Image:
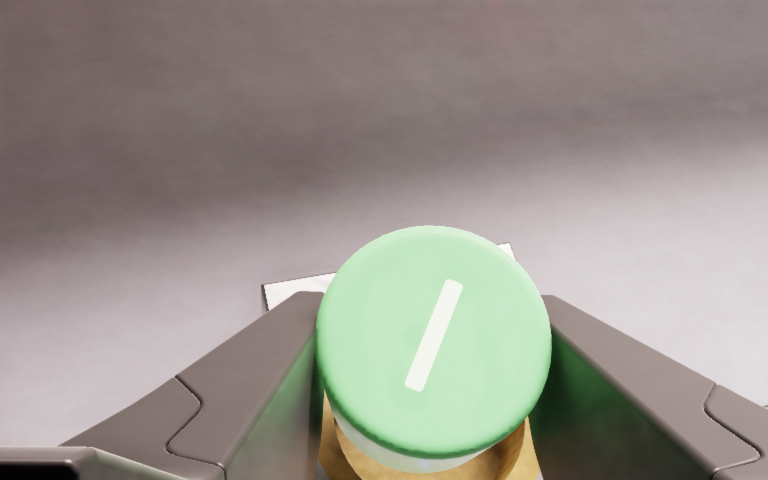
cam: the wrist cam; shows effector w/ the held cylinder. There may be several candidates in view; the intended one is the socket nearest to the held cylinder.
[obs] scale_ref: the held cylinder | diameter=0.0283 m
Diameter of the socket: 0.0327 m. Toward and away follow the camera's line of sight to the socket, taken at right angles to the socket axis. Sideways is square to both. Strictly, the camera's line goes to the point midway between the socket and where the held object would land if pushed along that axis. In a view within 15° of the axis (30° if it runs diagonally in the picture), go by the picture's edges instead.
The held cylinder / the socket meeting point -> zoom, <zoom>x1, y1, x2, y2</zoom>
<zoom>180, 10, 650, 480</zoom>
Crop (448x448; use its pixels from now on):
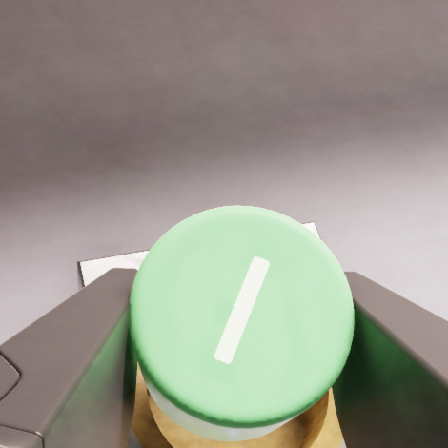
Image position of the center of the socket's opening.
x=238, y=382
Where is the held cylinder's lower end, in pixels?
x=228, y=349
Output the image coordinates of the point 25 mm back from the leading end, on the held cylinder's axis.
x=240, y=315
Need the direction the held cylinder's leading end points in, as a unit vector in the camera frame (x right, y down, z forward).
[-0.02, 0.34, 0.94]
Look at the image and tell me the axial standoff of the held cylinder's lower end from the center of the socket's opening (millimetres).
15 mm
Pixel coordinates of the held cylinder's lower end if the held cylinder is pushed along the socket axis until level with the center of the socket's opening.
x=214, y=380
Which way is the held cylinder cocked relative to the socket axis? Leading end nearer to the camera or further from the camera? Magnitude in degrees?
further, 12 degrees
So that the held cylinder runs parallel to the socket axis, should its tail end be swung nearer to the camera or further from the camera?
further
